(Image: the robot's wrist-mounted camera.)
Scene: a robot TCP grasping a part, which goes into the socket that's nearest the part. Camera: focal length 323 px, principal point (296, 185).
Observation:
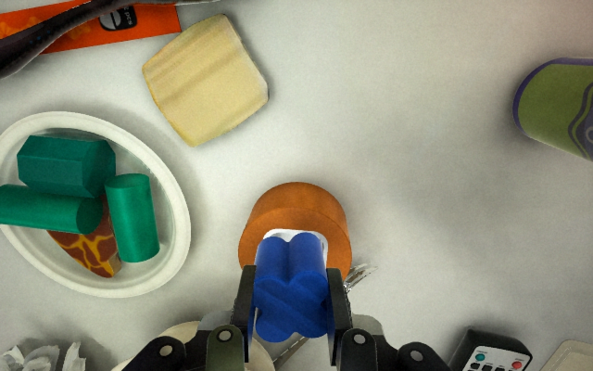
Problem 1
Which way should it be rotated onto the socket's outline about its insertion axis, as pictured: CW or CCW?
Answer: CW
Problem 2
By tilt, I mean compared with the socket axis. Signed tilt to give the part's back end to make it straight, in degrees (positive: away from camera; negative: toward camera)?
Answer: +5.5°
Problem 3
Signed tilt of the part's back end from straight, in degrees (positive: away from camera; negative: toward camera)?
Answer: -5.5°
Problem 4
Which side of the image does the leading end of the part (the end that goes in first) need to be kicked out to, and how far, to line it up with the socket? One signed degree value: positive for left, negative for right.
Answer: -3.5°
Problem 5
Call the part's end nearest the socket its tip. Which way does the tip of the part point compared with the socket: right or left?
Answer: Left
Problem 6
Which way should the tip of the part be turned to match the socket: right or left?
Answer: Right
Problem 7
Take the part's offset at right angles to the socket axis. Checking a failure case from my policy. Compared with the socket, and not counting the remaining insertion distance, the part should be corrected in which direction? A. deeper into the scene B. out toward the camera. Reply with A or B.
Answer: A
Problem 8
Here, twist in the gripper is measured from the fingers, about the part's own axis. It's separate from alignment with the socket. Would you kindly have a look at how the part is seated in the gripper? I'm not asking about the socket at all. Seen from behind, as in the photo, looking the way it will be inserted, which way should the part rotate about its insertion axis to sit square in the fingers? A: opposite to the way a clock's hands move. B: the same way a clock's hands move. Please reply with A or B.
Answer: B
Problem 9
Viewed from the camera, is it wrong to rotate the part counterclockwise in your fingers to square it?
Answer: Yes
